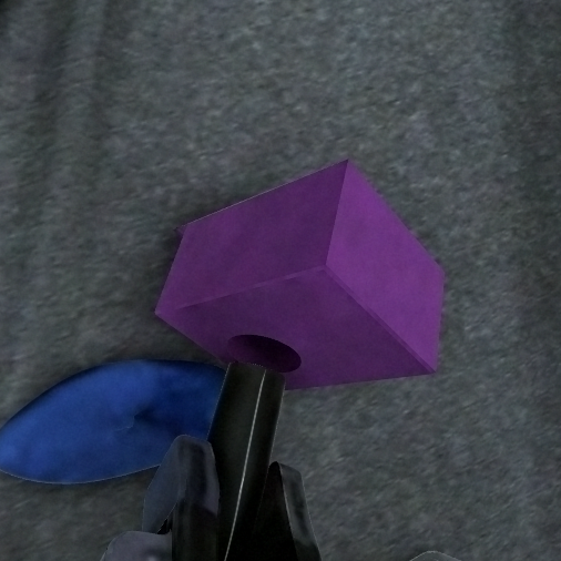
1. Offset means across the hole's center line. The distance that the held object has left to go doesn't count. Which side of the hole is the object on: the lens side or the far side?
the far side

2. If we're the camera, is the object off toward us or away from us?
away from us

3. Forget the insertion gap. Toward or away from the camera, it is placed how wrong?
Too far away from the camera

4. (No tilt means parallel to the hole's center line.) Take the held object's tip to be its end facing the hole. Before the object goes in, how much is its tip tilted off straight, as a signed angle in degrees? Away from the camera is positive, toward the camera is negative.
-13°
